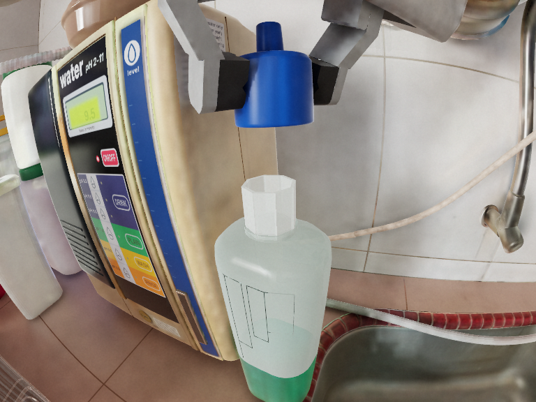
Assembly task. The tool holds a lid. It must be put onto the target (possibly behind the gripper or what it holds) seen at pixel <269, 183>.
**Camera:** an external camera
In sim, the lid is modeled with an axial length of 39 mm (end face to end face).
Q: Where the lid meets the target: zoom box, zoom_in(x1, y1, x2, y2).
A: zoom_in(190, 0, 450, 260)
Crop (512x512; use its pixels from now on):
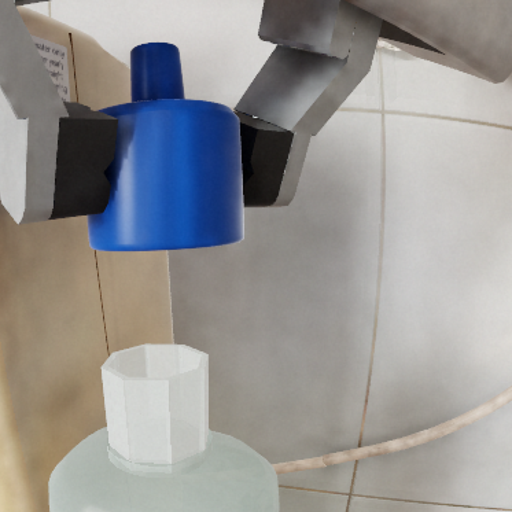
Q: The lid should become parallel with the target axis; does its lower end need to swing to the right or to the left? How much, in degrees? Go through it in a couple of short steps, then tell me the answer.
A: Lower end at (167, 242)
30 mm back along its center line: (157, 87)
If it were straight, that would be at (158, 86)
The difference has a component of 1.7 px to the left
At about 5.51 px/mm, that's 1.7 / 5.51 = 0.3 mm
Its tail end leans asin(0.3 / 30) = 1° that way, so its lower end points to the right
Final answer: 1 degree left
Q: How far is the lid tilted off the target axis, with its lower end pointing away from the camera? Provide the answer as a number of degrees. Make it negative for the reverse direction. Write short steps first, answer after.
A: If it were straight, the lid would be seen about 83° from end-on
It's seen about 85° from end-on
Its tail end leans 85 - 83 = 2° further from the camera, so its lower end points nearer to the camera
Final answer: -2
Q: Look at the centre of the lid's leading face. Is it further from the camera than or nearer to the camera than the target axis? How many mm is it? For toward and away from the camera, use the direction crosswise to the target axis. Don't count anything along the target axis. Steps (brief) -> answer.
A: Lower end at (167, 242), target at (155, 360)
Gap along the axis ≈ 26.1 mm
Pushed straight on, it lands at (172, 371)
Its miss has a component of 11.7 px nearer to the camera
Scale that way ≈ 1.7 px/mm
Offset = 11.7 / 1.7 = 6.9 mm
Final answer: 6.9 mm nearer
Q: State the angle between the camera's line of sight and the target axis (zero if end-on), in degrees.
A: 70
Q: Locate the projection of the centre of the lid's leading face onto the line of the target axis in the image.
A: (149, 239)
